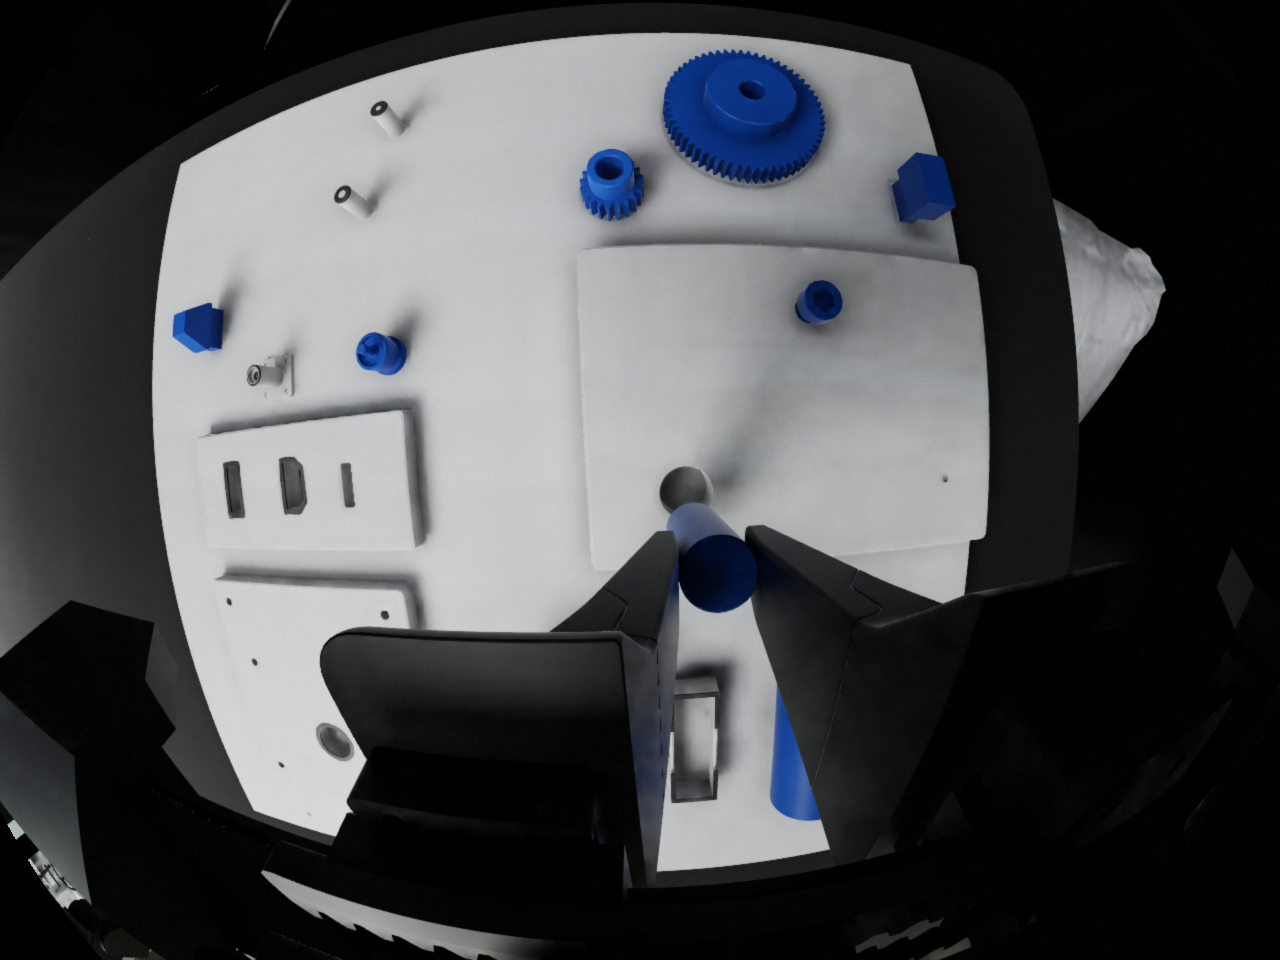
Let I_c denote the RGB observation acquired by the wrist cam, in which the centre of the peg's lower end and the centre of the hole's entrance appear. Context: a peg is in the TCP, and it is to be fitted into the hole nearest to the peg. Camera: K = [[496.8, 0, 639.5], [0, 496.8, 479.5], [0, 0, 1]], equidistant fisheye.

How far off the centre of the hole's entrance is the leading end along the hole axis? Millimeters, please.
Can't tell exactly from nearly end-on: roughly 9 to 25 mm. A side view would settle it.
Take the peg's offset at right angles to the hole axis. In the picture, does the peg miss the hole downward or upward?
It misses downward in the picture.
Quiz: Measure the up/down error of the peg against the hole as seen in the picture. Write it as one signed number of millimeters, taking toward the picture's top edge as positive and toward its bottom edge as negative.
-9.1 mm
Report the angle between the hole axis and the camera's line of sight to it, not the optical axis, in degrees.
10°
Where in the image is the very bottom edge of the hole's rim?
(686, 518)
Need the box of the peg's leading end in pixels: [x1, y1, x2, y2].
[666, 502, 720, 556]
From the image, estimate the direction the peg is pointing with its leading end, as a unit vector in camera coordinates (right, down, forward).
[0.00, -0.08, 1.00]
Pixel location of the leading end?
(693, 529)
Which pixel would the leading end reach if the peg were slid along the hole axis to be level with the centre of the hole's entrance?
(688, 520)
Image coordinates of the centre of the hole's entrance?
(686, 492)
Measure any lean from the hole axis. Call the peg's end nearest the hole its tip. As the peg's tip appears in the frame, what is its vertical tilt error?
Tip tilted down
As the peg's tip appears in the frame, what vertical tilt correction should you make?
Tip tilted up
